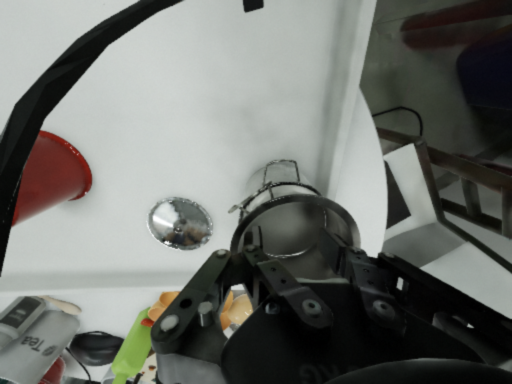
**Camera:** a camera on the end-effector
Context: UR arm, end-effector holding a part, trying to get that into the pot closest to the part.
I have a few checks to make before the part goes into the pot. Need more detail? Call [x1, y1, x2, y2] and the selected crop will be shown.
[180, 130, 360, 310]
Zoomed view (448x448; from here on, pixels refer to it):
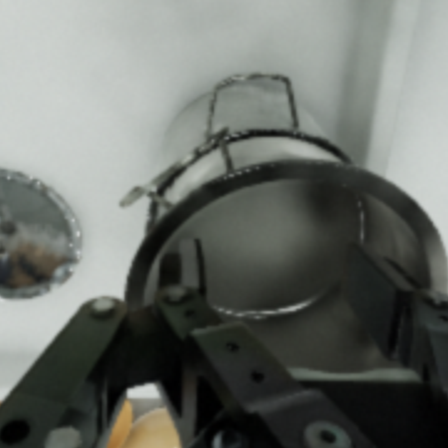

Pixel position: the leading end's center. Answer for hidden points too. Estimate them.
(262, 233)

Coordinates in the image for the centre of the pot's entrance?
(261, 236)

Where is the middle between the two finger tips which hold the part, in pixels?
(269, 262)

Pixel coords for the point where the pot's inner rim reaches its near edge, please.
(234, 141)

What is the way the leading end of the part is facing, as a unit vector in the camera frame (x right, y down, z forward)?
[-0.02, -0.37, 0.93]

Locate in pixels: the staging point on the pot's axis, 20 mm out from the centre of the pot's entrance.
(269, 268)

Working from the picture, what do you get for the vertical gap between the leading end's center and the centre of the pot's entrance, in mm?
4.4 mm

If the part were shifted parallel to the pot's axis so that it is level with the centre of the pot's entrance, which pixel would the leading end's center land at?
(260, 227)

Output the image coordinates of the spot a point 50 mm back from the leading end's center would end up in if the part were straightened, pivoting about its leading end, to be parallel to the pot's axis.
(290, 332)

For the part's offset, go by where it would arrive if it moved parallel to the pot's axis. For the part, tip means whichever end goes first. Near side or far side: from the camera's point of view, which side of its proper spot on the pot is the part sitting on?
Near side

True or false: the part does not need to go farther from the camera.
False

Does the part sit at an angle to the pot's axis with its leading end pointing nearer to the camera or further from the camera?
further

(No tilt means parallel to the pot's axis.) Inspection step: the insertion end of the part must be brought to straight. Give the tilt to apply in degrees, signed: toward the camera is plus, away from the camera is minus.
4°
